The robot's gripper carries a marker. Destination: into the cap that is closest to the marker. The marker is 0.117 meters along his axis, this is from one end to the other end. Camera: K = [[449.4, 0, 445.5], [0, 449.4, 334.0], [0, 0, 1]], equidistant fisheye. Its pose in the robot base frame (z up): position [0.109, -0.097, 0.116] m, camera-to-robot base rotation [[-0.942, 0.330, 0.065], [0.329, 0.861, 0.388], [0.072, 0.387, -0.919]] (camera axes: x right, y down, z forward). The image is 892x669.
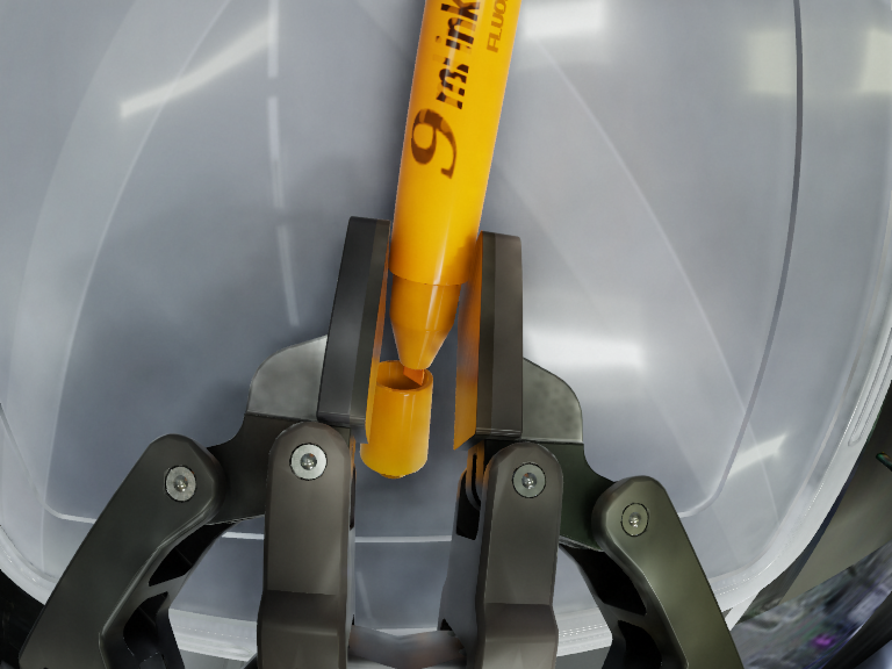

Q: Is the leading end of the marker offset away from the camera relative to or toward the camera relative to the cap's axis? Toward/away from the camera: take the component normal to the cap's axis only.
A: toward

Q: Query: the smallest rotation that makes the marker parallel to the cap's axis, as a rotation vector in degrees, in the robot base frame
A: [0, 0, 2]

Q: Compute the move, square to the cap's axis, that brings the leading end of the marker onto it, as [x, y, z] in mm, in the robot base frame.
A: [2.8, -1.6, -6.6]

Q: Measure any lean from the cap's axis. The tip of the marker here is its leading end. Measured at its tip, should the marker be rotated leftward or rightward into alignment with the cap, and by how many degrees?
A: Rightward, 2°

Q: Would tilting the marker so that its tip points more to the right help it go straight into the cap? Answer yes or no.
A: yes

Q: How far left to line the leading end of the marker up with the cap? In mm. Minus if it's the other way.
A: 3

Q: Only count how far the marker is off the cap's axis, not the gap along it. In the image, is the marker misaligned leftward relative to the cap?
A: No

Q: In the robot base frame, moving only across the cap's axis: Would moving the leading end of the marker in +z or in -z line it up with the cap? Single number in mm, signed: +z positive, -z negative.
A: -7

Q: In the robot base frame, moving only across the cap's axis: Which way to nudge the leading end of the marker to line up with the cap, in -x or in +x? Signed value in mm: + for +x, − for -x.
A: 3
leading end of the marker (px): (414, 382)
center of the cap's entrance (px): (400, 375)
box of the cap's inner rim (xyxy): [372, 361, 428, 389]
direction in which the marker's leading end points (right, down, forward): [-0.16, 0.90, 0.40]
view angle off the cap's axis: 60°
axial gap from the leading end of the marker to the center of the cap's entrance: 2 mm
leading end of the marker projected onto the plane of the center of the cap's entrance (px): (413, 390)
